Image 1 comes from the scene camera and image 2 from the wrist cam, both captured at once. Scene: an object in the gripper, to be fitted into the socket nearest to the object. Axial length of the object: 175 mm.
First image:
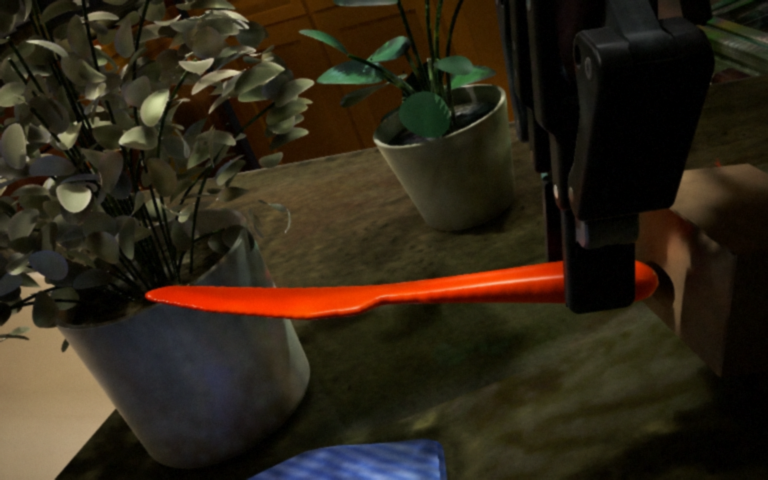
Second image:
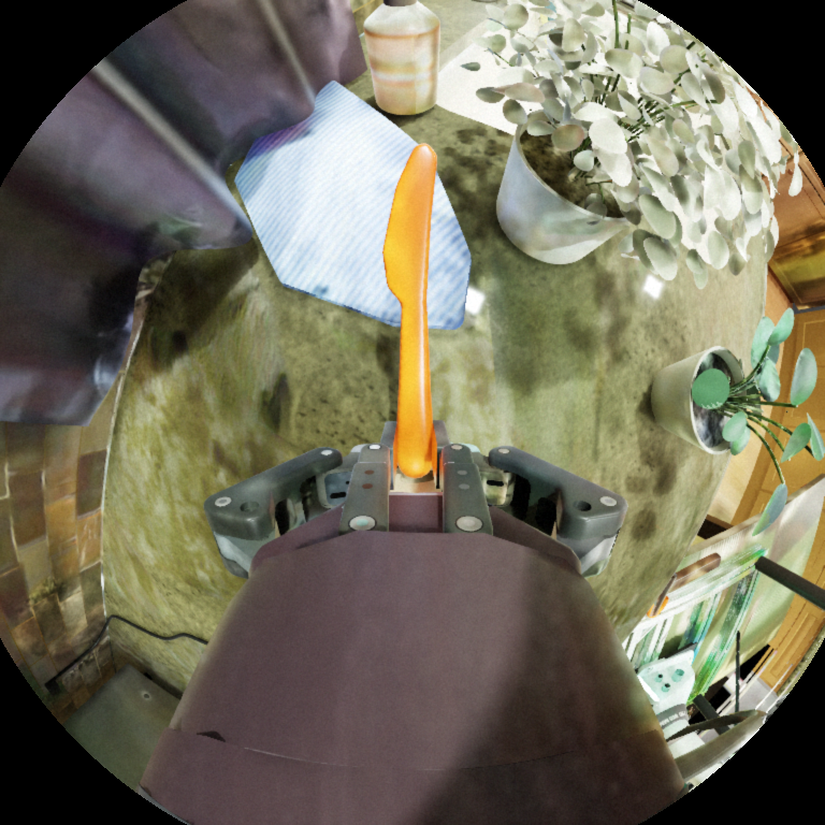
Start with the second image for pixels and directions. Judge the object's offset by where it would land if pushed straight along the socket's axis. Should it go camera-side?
No.
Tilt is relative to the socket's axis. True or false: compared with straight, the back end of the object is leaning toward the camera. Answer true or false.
true
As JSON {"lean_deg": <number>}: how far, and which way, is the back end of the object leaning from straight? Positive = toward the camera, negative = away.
{"lean_deg": 2}
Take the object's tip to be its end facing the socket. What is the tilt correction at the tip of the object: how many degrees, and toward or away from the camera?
2° toward the camera
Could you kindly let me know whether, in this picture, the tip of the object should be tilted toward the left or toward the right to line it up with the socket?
The tip should be tilted toward the right.
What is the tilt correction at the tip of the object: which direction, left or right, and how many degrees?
Right, 5°
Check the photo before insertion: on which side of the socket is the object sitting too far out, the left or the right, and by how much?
The left, 1.7 mm
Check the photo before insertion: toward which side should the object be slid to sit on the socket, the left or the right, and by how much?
The right, 1.7 mm
